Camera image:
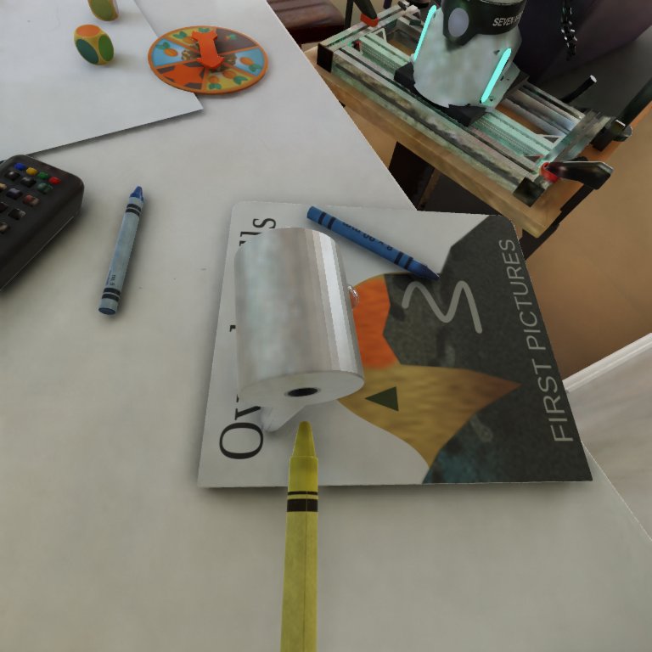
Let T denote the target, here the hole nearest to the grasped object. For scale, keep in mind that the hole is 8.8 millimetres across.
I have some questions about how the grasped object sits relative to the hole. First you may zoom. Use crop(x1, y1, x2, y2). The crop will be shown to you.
crop(220, 330, 430, 540)
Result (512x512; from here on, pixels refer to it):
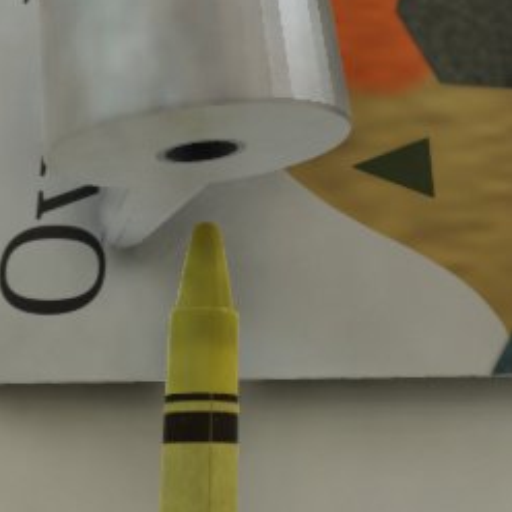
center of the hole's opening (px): [201, 151]
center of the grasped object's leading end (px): [206, 222]
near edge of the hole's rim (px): [200, 142]
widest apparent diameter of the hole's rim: 75 px
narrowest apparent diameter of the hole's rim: 18 px
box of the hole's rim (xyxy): [164, 141, 238, 161]
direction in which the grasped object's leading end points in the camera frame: [0.00, -0.86, 0.51]
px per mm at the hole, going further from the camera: 2.1
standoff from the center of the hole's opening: 7 mm
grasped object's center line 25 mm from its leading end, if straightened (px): [231, 458]
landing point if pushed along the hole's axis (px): [200, 160]
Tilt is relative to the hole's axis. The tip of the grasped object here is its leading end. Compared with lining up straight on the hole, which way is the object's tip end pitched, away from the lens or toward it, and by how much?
Away from the lens, 5.9°
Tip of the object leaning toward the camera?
No
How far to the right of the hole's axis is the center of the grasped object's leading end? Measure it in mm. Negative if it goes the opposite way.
0
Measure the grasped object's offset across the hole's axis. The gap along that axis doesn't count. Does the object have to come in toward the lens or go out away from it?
in
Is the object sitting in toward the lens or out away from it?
out
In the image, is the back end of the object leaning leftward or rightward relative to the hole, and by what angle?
Leftward, 7.5°
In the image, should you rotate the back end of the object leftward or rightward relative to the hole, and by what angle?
Rightward, 7.5°
